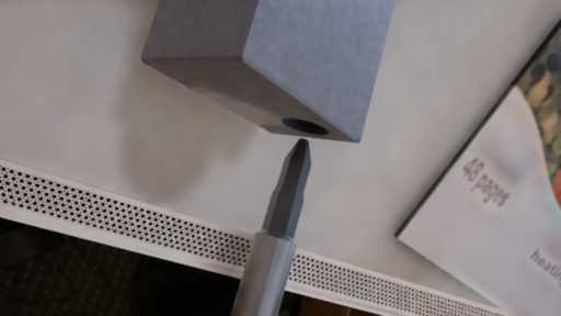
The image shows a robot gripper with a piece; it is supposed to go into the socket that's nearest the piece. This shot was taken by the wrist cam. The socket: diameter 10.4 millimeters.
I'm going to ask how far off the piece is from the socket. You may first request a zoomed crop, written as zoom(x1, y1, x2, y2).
zoom(220, 50, 420, 250)
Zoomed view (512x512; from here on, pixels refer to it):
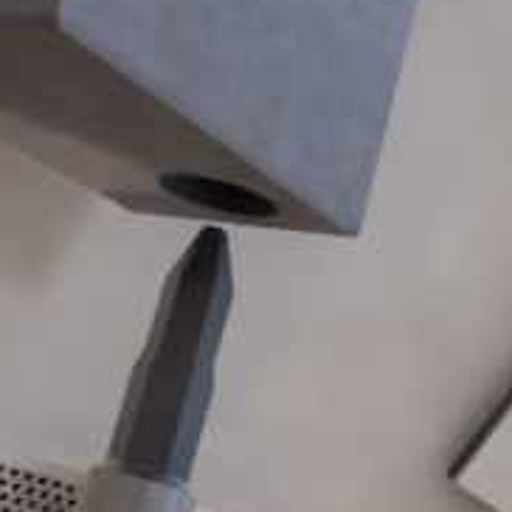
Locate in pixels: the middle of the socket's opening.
(217, 195)
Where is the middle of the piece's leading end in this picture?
(215, 229)
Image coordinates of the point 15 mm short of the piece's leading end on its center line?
(166, 401)
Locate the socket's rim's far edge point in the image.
(214, 209)
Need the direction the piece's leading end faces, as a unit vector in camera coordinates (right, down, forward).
[0.28, -0.93, 0.23]
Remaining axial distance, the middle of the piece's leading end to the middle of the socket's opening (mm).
2.4 mm
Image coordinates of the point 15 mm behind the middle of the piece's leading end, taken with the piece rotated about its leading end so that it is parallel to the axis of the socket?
(169, 403)
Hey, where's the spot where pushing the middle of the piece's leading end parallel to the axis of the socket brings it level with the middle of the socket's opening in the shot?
(222, 202)
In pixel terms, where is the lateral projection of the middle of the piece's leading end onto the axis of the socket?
(210, 223)
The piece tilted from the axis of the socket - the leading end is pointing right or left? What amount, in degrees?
right, 1°
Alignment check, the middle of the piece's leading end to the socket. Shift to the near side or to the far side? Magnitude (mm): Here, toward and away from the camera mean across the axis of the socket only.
near side, 1.9 mm
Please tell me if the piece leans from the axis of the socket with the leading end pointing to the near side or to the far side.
far side
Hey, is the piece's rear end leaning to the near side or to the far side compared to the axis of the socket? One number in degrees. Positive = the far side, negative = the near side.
-5
